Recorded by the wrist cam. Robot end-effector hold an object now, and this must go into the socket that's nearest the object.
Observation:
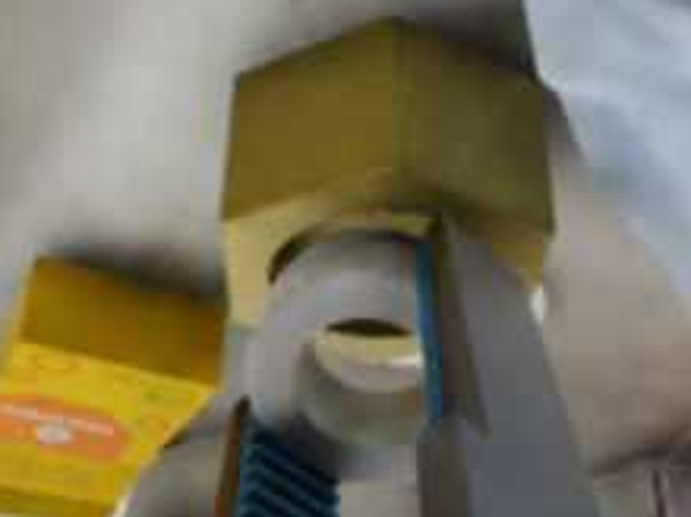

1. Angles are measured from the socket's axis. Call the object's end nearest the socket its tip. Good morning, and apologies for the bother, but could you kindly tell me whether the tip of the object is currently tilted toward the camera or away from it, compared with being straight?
Away
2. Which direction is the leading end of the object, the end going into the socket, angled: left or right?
right
